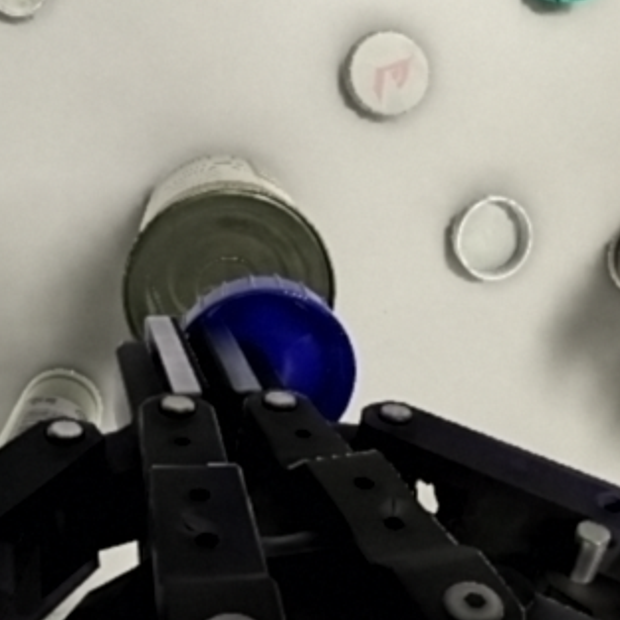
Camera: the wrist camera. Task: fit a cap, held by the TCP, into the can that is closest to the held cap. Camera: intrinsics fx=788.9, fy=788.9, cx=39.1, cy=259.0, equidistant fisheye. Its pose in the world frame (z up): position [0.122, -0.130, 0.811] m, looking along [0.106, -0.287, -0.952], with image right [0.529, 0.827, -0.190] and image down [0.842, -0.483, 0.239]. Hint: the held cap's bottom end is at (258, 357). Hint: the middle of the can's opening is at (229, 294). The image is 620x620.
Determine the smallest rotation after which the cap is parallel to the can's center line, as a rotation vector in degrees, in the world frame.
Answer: [-1, -3, 0]
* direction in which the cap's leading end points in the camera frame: [0.18, -0.29, 0.94]
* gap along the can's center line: 98.2 mm
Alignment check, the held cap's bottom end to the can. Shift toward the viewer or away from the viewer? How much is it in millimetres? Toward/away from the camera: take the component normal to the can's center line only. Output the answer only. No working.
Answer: away, 13.7 mm
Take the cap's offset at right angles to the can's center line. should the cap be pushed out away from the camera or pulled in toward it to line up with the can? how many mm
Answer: pushed out away from the camera, 13.7 mm
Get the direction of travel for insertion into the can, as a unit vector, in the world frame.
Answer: [0.00, 0.00, -1.00]
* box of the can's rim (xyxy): [124, 189, 333, 392]
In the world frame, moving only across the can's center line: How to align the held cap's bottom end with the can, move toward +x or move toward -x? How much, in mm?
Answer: +x, 11.4 mm
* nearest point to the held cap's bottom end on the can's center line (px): (245, 416)
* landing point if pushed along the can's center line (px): (236, 253)
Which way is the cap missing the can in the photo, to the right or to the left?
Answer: It's missing it to the right.
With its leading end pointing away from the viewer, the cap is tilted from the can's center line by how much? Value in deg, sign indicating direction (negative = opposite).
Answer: -3.0
